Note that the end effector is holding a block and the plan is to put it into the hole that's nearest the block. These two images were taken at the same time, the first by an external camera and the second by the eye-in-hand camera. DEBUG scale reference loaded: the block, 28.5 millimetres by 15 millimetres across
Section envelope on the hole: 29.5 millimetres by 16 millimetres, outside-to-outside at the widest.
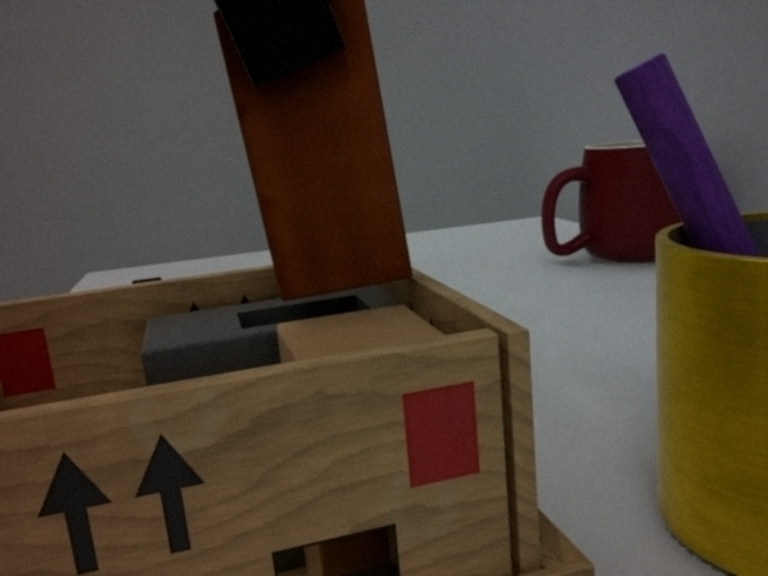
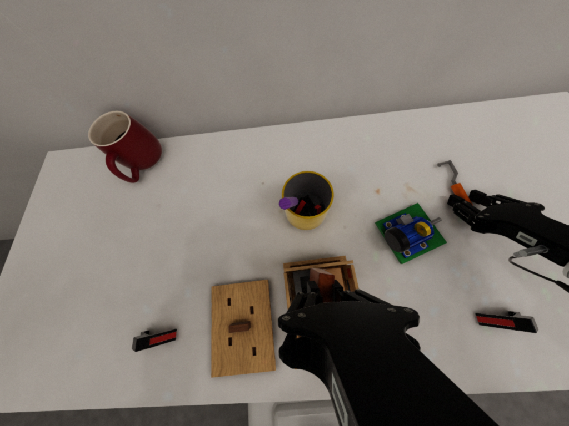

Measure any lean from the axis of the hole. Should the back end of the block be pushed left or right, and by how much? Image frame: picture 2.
Left, 5°

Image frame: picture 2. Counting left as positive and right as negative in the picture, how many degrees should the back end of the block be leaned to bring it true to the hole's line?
5°

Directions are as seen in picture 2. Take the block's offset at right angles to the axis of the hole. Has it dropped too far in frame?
No

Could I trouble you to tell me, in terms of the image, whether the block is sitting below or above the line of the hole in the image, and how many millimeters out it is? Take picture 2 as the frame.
Above, 10.5 mm

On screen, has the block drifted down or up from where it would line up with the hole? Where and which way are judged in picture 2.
Up

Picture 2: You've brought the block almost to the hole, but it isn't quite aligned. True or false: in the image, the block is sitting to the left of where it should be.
False

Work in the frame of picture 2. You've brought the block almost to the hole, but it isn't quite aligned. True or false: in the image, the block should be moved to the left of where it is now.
True

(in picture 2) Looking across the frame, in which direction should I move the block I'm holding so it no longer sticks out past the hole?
To the left.

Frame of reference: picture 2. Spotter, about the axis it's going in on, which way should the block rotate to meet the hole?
Counterclockwise

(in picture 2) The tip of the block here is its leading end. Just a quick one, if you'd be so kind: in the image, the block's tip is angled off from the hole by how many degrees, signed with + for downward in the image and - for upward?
-6°

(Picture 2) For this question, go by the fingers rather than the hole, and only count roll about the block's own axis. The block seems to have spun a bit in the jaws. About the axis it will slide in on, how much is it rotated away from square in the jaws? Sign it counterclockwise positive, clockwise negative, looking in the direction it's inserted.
-10°

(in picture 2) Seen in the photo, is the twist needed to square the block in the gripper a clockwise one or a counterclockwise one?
It's a counterclockwise twist.
